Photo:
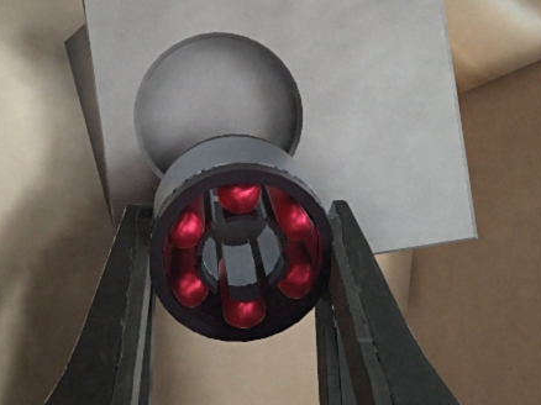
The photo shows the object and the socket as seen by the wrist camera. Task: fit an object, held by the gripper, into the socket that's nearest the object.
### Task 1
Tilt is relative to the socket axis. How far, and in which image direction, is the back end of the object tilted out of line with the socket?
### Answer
3° to the right
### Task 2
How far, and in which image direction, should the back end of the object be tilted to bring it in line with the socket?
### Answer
3° to the left
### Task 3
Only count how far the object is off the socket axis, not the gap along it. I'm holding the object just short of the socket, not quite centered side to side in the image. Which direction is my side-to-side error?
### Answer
Rightward.
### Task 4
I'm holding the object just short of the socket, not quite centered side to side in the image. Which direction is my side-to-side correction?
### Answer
Leftward.
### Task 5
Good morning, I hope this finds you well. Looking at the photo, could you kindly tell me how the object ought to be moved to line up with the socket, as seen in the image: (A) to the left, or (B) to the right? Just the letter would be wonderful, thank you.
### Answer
A
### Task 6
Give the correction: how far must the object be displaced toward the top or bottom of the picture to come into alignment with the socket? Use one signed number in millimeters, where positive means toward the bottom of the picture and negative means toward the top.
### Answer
-20.7 mm
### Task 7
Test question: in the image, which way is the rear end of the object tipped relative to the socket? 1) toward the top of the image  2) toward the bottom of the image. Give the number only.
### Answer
2
